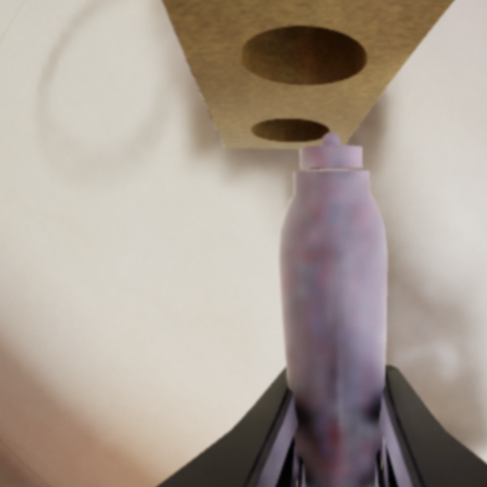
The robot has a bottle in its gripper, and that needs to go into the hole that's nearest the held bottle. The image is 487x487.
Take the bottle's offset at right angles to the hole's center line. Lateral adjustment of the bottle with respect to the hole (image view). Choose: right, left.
Left
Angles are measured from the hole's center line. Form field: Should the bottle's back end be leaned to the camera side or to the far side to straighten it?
The back end should be leaned 11° to the camera side.
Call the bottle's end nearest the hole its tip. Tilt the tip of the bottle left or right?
Right
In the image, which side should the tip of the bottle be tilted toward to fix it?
Right
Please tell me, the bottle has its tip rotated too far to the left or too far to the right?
Too far to the left.
